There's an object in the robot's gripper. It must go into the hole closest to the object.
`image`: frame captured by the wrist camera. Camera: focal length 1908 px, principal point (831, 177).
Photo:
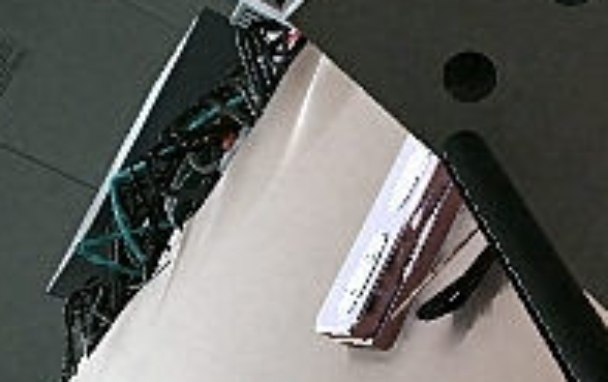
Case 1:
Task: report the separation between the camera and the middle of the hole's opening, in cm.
25.4 cm
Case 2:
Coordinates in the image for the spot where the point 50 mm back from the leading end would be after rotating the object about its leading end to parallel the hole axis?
(477, 327)
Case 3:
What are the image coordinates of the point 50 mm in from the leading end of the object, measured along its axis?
(575, 334)
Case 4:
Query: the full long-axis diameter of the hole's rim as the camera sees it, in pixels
54 px
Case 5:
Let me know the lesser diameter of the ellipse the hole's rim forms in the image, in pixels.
51 px
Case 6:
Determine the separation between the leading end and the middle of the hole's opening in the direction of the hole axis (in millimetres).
26 mm
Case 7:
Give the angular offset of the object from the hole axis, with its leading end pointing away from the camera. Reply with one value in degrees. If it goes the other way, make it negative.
-3
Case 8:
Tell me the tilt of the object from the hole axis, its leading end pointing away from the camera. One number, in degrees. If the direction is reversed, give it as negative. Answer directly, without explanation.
-3
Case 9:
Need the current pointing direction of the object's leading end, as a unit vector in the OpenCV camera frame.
[-0.38, -0.36, 0.86]
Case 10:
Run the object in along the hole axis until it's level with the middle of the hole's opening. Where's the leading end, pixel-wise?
(459, 88)
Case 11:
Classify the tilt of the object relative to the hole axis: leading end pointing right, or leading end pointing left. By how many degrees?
left, 10°
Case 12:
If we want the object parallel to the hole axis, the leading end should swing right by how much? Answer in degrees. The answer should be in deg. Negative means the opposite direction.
10
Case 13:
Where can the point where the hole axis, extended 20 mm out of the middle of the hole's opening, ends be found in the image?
(474, 124)
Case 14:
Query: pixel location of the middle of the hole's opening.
(469, 77)
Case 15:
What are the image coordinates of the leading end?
(464, 153)
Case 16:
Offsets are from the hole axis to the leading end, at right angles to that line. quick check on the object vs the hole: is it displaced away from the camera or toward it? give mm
away from the camera, 1 mm
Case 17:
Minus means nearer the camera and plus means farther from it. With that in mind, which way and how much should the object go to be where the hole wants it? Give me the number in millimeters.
-1 mm
